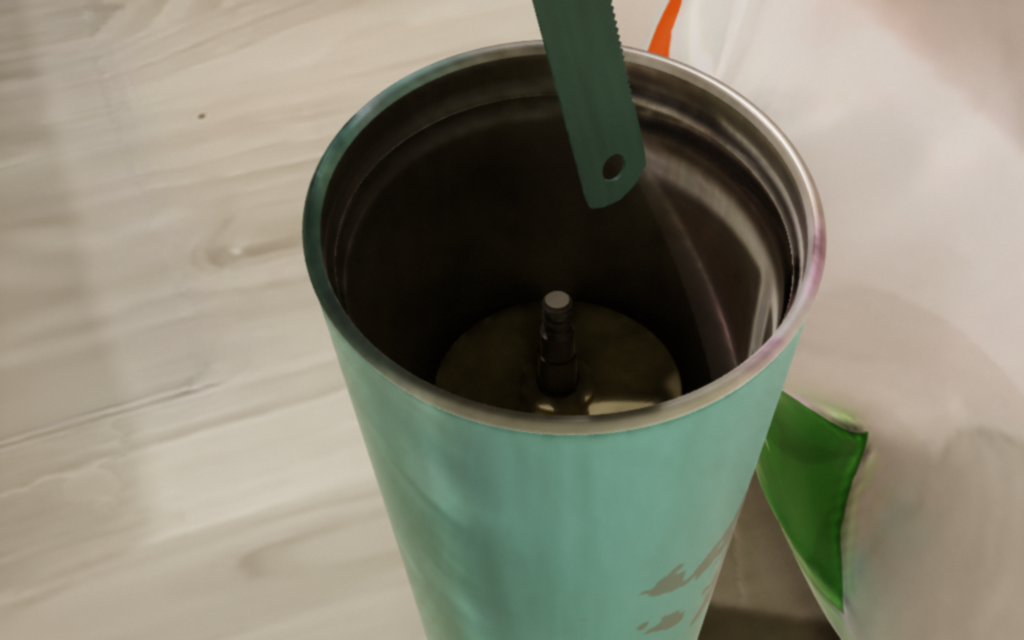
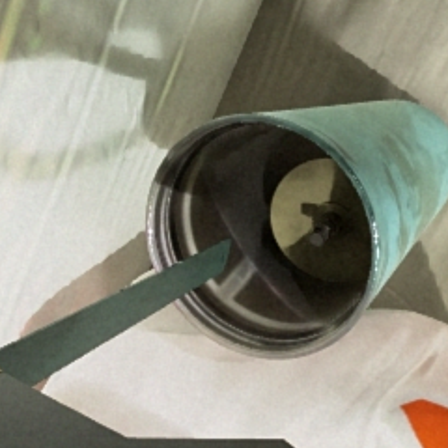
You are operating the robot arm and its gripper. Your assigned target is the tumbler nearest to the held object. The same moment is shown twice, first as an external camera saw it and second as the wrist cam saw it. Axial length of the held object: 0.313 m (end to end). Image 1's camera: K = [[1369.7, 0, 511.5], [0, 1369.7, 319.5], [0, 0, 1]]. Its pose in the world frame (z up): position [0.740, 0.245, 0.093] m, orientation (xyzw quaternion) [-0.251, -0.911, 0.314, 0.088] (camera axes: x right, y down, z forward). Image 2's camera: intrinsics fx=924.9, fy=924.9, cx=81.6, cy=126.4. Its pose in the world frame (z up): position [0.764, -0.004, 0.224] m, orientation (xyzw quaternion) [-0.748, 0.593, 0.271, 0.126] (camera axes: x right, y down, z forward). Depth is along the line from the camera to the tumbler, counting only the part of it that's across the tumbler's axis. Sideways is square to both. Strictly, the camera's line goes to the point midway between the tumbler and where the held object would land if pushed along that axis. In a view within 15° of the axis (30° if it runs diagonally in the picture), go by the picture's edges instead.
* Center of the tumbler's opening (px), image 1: (563, 209)
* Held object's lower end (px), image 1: (616, 200)
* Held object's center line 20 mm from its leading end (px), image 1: (595, 114)
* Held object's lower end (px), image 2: (228, 251)
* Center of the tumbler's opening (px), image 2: (253, 238)
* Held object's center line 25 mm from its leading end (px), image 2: (210, 261)
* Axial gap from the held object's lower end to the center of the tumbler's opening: 4.9 mm
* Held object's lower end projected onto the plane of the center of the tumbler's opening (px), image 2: (233, 248)
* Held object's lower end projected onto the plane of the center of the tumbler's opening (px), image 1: (614, 219)
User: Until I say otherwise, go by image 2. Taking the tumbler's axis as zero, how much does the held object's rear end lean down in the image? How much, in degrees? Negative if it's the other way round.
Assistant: 0
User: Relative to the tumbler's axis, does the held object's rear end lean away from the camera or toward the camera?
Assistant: Toward
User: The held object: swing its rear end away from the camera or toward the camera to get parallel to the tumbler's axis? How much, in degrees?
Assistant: 13 degrees away
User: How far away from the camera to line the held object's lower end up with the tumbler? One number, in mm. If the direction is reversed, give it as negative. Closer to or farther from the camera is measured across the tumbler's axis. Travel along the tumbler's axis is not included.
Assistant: -9.3
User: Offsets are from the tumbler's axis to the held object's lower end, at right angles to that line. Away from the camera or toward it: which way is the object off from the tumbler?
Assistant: away
